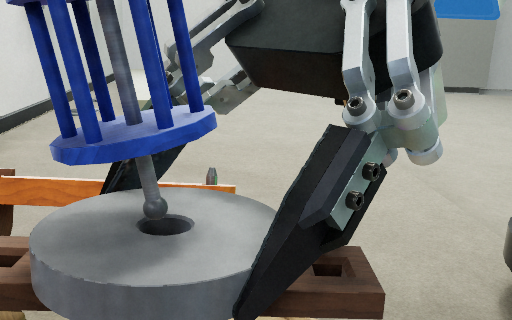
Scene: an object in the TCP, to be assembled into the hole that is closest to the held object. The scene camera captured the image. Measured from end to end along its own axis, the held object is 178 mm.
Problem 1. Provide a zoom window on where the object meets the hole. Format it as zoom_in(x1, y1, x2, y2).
zoom_in(90, 130, 240, 280)
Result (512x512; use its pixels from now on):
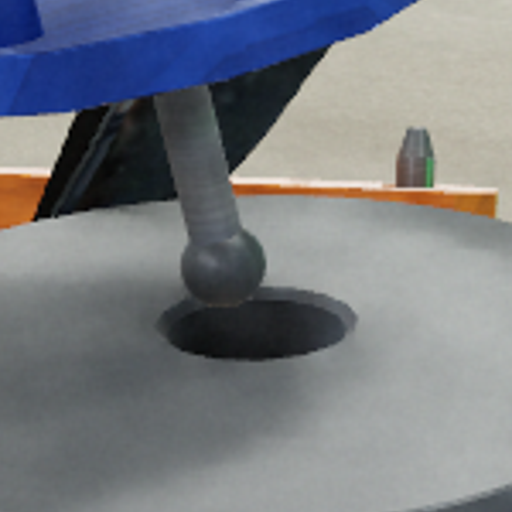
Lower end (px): (232, 303)
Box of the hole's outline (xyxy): [162, 289, 349, 358]
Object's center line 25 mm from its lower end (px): (171, 52)
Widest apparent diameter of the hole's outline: 188 px
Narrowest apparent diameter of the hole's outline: 69 px
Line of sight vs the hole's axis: 68.1°
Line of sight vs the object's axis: 69.7°
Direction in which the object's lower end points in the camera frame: [0.17, 0.95, 0.28]
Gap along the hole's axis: 0.001 m
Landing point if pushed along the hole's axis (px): (232, 313)
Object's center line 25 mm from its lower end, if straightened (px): (230, 46)
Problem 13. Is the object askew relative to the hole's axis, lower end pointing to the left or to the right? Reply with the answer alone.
Right
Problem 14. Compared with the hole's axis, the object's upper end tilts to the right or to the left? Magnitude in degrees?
Left, 12.2°
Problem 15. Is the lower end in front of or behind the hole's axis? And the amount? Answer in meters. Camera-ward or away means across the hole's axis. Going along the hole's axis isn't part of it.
Behind, 0.002 m
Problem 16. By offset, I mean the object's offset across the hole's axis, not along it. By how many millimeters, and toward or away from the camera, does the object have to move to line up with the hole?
2 mm toward the camera.
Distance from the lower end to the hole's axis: 0.003 m
